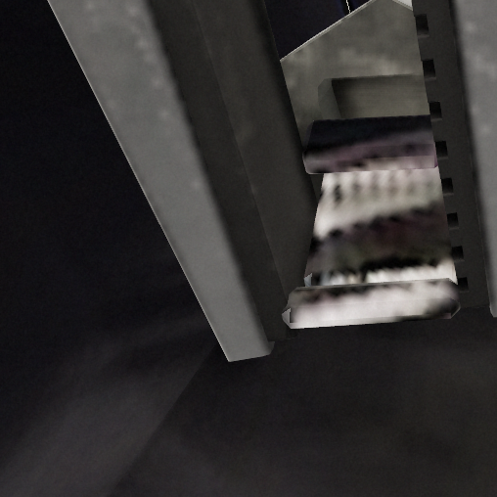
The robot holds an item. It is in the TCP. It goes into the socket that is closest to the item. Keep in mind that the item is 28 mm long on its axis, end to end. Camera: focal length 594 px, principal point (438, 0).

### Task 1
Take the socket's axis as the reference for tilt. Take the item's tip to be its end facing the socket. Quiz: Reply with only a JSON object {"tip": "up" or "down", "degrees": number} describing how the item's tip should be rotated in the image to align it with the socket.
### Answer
{"tip": "down", "degrees": 24}
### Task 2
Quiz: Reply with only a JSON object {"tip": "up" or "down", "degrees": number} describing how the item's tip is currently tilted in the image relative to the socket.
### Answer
{"tip": "up", "degrees": 24}
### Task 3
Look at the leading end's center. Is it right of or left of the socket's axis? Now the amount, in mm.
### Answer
left, 1 mm
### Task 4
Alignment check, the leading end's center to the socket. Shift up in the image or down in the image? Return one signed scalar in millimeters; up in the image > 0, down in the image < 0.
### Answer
0
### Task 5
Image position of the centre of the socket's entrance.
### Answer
(390, 121)
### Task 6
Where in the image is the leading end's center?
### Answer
(382, 143)
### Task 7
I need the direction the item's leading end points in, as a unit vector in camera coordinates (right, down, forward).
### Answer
[-0.03, -0.45, 0.89]
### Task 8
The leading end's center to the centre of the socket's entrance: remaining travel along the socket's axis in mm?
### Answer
Hard to tell from nearly end-on: probably 4 to 15 mm. A side view would help.
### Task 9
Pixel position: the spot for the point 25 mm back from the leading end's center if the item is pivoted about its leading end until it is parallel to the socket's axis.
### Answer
(369, 216)
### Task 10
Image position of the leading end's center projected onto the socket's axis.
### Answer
(387, 143)
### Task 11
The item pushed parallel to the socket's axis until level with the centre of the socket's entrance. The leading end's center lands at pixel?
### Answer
(386, 120)
